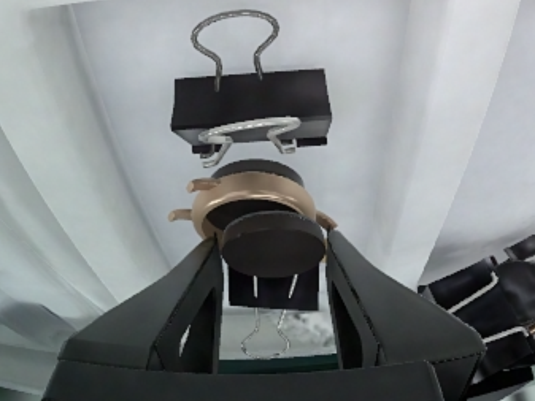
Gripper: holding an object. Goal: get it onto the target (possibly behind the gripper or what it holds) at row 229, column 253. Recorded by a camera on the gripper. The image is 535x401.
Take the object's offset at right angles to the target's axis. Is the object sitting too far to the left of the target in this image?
No

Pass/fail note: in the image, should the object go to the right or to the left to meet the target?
To the left

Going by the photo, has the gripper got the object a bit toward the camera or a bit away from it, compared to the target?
A bit away from the camera, 5 mm.

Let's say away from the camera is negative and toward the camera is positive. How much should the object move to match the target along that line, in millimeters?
+5 mm

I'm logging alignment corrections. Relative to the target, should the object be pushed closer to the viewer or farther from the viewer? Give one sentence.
It should be pushed closer to the viewer.
